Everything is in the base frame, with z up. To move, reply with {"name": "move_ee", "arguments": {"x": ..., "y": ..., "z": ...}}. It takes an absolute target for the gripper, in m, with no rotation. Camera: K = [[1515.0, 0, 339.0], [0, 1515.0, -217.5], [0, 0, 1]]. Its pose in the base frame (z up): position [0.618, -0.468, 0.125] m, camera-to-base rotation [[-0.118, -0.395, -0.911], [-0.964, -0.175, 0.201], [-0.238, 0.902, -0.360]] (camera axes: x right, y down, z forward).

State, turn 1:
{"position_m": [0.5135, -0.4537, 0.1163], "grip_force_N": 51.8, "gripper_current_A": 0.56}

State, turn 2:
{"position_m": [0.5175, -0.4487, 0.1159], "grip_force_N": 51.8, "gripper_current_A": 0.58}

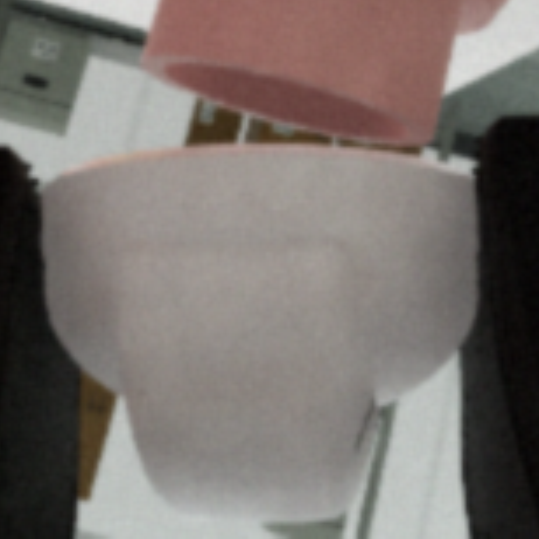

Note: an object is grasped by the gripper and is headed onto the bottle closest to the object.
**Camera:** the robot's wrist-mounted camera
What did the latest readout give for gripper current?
0.58 A
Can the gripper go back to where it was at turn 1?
{"name": "move_ee", "arguments": {"x": 0.5135, "y": -0.4537, "z": 0.1163}}
